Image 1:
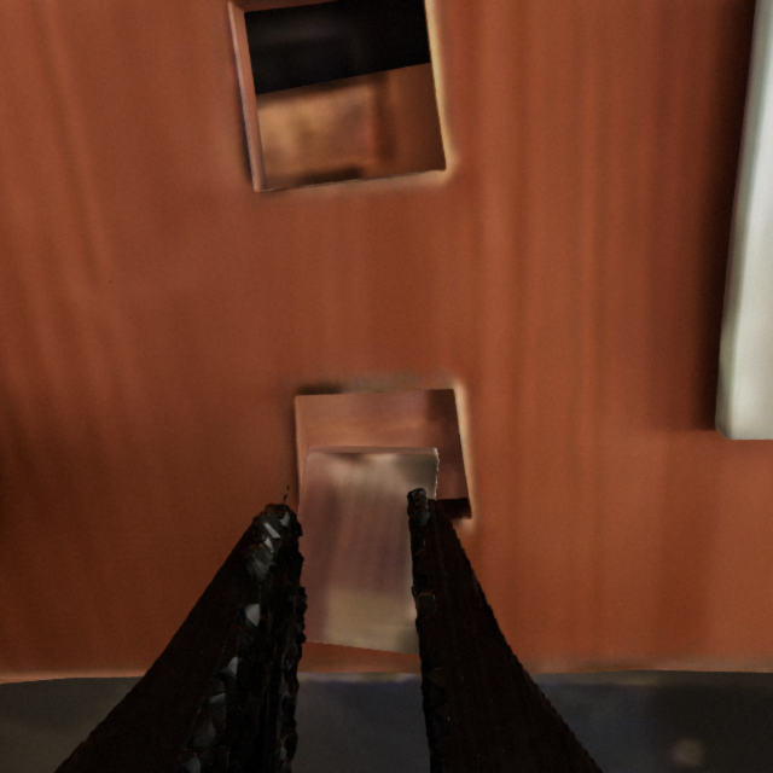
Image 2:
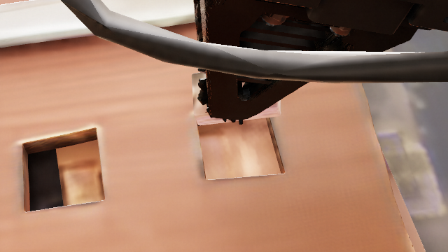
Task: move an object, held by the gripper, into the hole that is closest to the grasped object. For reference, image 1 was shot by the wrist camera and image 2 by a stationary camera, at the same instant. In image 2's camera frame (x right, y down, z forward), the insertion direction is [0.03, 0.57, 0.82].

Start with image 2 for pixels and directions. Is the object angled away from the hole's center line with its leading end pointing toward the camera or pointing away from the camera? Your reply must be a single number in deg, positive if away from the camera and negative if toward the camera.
-1

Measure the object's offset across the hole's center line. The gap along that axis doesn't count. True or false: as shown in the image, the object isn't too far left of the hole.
True

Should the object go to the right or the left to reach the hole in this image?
The left

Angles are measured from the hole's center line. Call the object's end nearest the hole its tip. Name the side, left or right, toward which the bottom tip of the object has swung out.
right
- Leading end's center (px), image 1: [362, 537]
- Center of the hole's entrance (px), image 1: [377, 459]
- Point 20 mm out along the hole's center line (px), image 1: [368, 508]
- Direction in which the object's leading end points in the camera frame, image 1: [0.04, -0.13, 0.99]
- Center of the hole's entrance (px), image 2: [237, 141]
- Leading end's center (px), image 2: [237, 99]
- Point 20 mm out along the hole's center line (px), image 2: [236, 112]
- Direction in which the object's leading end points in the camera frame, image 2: [0.24, 0.57, 0.78]
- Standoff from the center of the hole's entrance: 28 mm
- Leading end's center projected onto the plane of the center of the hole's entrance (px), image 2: [238, 141]
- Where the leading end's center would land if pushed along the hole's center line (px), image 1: [376, 462]

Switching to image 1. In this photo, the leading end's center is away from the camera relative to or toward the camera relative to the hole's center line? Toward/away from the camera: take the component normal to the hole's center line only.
Away

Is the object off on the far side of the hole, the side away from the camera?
Yes
